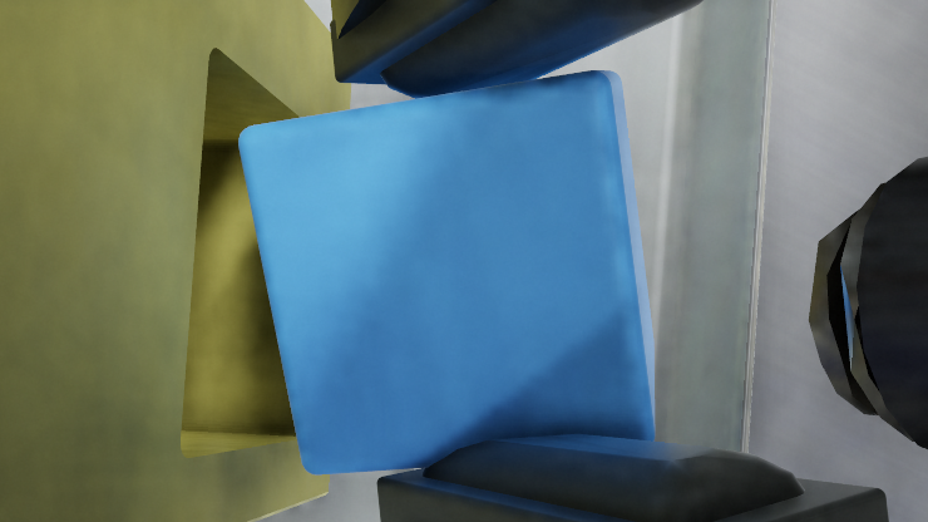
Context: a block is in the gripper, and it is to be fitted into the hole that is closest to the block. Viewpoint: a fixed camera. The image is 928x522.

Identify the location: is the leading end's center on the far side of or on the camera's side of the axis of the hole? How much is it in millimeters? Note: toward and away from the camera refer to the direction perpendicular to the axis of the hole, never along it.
0.3 mm to the far side
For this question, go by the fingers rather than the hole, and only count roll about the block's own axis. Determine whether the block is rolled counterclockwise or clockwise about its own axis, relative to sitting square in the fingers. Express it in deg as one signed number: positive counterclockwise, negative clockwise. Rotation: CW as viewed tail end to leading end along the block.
12.9
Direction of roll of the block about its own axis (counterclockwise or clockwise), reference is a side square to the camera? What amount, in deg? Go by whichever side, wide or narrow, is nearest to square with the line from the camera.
9.7° counterclockwise
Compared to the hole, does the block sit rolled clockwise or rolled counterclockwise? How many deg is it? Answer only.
18.8° counterclockwise
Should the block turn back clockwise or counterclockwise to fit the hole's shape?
clockwise
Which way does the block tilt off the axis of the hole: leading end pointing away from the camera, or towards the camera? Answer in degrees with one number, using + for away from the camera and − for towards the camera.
3.2
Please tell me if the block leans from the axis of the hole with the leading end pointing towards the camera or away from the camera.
away
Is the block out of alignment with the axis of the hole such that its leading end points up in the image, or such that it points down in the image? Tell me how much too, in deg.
7.7° down
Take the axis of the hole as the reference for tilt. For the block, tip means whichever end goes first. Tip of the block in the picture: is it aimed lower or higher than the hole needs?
lower
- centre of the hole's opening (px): [269, 269]
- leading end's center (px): [324, 274]
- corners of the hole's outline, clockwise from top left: [210, 41], [330, 142], [313, 436], [179, 459]
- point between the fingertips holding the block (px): [437, 271]
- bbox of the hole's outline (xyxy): [179, 41, 330, 459]
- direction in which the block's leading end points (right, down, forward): [-0.97, 0.11, 0.22]
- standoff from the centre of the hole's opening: 6.8 mm
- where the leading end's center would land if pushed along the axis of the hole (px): [270, 273]
